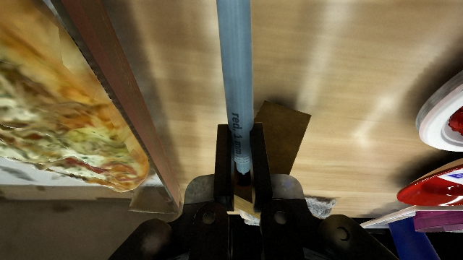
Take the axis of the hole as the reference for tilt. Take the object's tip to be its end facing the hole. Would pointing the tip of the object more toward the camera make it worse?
Yes
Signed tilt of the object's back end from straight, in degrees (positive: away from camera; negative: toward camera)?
+5°
